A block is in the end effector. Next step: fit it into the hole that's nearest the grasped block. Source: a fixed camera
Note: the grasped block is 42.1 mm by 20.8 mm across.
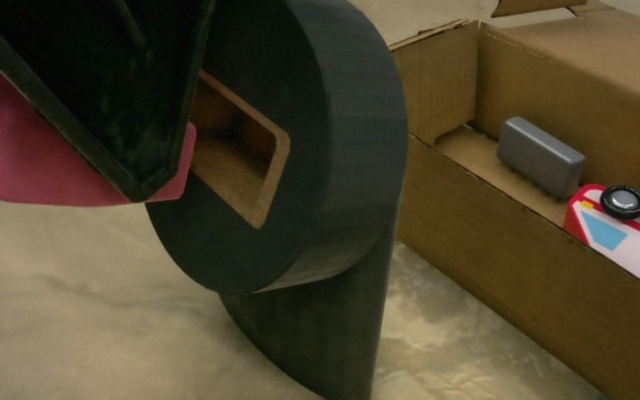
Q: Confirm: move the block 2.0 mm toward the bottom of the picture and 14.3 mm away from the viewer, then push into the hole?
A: No. That move goes the wrong way. Shift the block 2.0 mm toward the bottom of the picture and 14.3 mm toward the viewer. Then slide it straight in.

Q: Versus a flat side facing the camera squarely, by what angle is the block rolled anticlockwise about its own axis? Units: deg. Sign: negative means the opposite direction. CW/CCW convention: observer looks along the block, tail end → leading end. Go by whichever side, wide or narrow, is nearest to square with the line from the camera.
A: -25.8
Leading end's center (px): (150, 128)
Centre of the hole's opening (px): (216, 137)
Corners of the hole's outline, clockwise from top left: (184, 64), (279, 138), (252, 216), (164, 136)
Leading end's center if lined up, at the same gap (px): (182, 137)
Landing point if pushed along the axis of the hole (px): (184, 129)
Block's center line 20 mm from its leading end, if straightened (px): (78, 127)
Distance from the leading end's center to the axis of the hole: 14.5 mm
